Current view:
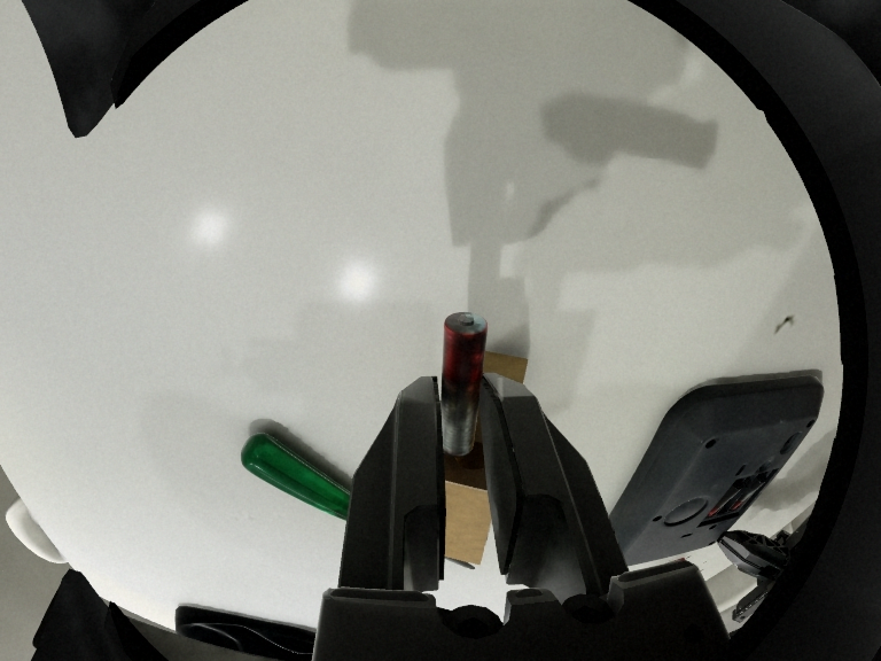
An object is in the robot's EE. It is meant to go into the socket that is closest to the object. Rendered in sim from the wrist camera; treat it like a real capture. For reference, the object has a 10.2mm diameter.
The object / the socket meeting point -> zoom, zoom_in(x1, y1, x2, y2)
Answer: zoom_in(400, 370, 550, 520)
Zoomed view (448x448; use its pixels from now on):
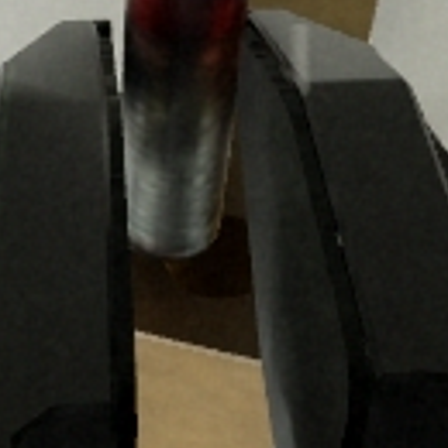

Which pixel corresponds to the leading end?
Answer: [167, 227]

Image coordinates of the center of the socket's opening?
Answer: [219, 255]

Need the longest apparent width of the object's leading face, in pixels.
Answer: 104

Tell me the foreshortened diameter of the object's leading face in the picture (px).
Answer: 77

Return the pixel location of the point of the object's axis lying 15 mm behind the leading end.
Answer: [176, 120]

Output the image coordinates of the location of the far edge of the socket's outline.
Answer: [221, 214]

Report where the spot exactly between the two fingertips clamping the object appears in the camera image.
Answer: [176, 47]

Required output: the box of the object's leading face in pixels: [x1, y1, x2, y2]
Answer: [115, 189, 218, 266]

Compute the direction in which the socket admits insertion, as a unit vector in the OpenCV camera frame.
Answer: [-0.02, 0.83, 0.56]

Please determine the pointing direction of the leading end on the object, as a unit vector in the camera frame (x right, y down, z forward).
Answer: [-0.03, 0.84, 0.55]

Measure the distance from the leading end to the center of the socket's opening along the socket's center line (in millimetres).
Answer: 1

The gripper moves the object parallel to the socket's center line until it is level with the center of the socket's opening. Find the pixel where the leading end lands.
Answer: [166, 235]

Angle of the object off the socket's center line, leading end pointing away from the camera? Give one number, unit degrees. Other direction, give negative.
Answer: -1

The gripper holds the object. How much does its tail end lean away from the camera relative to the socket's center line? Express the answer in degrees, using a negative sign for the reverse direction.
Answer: 1

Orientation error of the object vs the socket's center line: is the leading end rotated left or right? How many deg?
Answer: 1° left

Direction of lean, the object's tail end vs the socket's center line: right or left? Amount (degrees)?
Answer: 1° right

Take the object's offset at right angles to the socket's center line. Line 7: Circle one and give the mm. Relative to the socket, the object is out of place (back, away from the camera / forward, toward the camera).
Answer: Back, away from the camera, 2 mm

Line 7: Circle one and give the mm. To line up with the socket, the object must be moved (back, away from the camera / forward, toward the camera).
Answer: Forward, toward the camera, 2 mm

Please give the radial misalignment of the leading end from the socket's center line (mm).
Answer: 6
